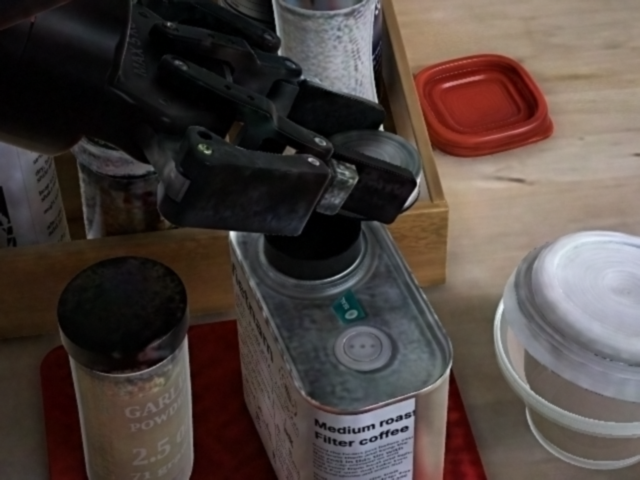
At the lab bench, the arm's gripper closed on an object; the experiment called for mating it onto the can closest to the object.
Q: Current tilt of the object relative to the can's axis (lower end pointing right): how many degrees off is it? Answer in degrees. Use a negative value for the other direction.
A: -2
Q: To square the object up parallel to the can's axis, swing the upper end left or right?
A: left
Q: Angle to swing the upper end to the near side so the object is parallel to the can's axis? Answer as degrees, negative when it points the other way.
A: 6
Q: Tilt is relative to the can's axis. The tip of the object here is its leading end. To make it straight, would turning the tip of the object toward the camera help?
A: No
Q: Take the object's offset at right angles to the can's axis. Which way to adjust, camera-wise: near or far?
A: Near.
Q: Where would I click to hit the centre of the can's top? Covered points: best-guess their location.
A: (312, 226)
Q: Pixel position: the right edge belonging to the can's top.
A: (361, 225)
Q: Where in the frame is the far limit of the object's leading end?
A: (363, 154)
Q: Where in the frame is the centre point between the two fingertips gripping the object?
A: (390, 165)
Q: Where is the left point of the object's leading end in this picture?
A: (310, 186)
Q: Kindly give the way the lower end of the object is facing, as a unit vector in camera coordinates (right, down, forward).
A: [-0.01, 0.77, 0.64]
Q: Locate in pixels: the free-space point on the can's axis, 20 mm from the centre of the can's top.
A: (310, 189)
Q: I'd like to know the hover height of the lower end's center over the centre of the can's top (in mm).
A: 6
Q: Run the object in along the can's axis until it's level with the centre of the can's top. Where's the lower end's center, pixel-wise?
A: (365, 197)
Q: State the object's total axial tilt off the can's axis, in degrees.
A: 7
